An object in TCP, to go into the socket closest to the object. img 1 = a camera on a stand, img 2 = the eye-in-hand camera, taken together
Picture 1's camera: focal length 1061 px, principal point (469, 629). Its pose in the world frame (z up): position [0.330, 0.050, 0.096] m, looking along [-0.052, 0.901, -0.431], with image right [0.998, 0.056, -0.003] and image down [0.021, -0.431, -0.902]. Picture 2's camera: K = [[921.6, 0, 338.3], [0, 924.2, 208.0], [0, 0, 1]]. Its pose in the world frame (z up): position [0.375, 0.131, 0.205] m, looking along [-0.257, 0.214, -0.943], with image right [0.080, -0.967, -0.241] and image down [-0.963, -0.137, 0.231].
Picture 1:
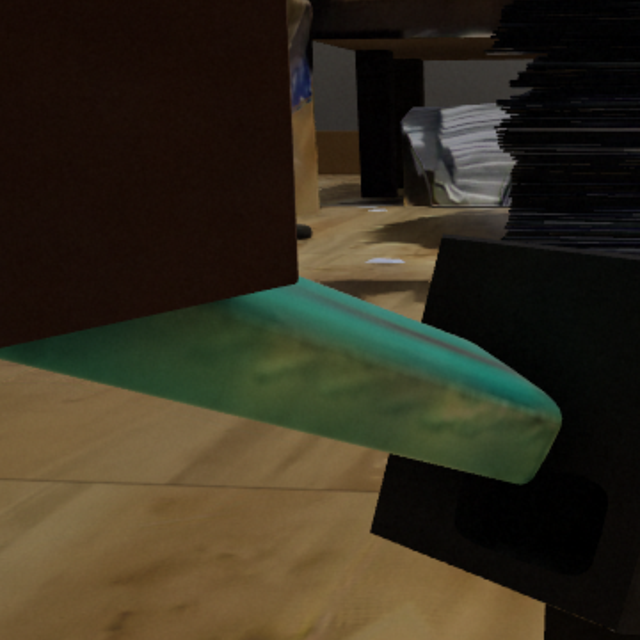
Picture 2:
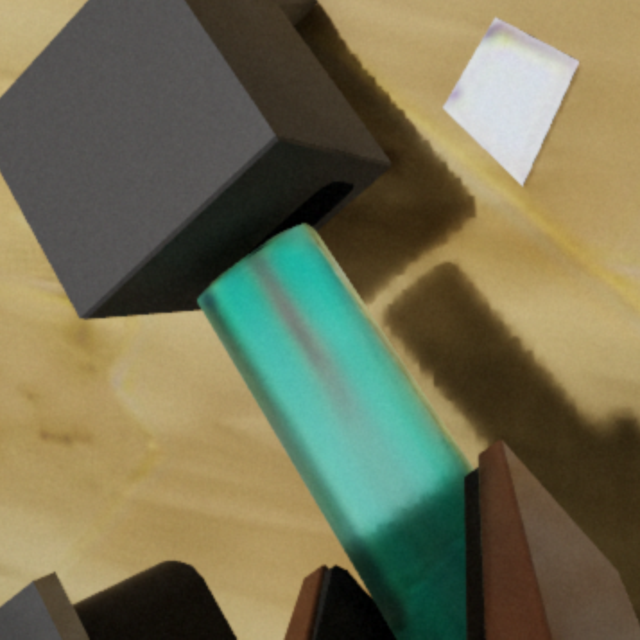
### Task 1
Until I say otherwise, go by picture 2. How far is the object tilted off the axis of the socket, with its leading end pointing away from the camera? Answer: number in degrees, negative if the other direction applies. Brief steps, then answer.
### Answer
If it were straight, the object would be seen about 71° from end-on
It's seen about 70° from end-on
Its back end leans 71 - 70 = 1° towards the camera, so its leading end points away from the camera
=> 1
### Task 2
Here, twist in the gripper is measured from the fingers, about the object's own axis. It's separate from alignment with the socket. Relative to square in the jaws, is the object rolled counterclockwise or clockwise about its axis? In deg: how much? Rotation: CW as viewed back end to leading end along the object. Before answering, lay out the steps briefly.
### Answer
Across its leading end, its midline runs from (201, 295) to (304, 221)
Square in the fingers, that would run from (207, 296) to (299, 218)
So it's rolled about 12° clockwise
=> Clockwise, 12 degrees
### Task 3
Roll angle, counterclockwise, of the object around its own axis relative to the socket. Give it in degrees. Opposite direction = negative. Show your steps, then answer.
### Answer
Across its leading end, its midline runs from (201, 295) to (304, 221)
Matched to the socket, that would run from (210, 296) to (297, 218)
So it's rolled about 17° clockwise
=> -17
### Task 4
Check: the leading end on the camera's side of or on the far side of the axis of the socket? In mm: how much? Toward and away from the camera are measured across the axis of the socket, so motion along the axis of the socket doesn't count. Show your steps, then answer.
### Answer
Picture 2: leading end at (252, 258), socket at (298, 223)
Picture 1: leading end at (496, 411), socket at (526, 511)
Let g be the gap along the axis, d the offset away from picture 2's camera, and s the offset to the right in picture 2
s ≈ -9.9 mm
In picture 2 it looks 0.6 mm out along the axis: 0.95 g + 0.33 d + 0.01 s = 0.6
In picture 1 it looks -11.1 mm across the axis (down is positive): 0.86 d + 0.51 s = -11.1
Solving: g = 3.2 mm, d = -7.0 mm
=> Camera's side, 7.0 mm
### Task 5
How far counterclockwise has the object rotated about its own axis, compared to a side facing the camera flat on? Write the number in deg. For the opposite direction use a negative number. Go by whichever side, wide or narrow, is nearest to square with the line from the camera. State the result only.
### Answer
10
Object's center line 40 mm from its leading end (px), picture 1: (219, 324)
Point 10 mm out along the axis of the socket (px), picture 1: (471, 501)
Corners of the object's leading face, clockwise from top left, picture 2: (188, 290), (295, 213), (312, 228), (212, 300)
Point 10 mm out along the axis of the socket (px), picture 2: (328, 269)
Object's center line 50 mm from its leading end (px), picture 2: (419, 524)
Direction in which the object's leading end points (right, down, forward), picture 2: [-0.53, -0.78, 0.34]
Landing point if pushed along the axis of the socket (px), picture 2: (243, 243)
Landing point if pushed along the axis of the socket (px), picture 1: (512, 416)
